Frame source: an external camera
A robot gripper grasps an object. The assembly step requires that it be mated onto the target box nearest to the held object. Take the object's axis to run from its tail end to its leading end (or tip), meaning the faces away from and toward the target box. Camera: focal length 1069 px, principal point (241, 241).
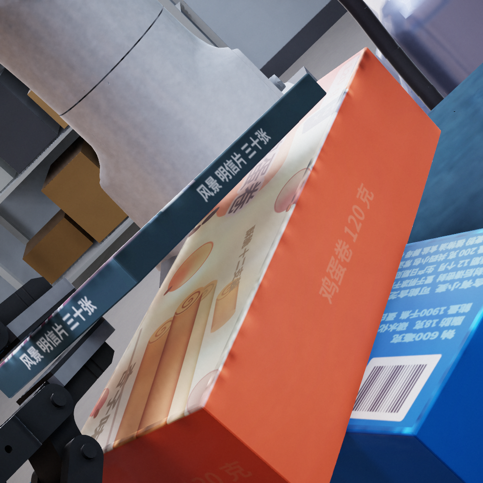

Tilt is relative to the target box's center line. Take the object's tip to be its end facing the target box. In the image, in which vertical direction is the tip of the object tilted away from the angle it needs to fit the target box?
Down
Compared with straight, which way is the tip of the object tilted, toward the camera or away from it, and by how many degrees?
Toward the camera, 13°
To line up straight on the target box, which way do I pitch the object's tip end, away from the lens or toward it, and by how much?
Away from the lens, 13°
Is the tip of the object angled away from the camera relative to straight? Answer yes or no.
no
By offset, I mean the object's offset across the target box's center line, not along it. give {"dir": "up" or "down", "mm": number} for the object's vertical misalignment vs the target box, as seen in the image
{"dir": "down", "mm": 15.1}
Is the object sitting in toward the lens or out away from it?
in
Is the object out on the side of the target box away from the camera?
No
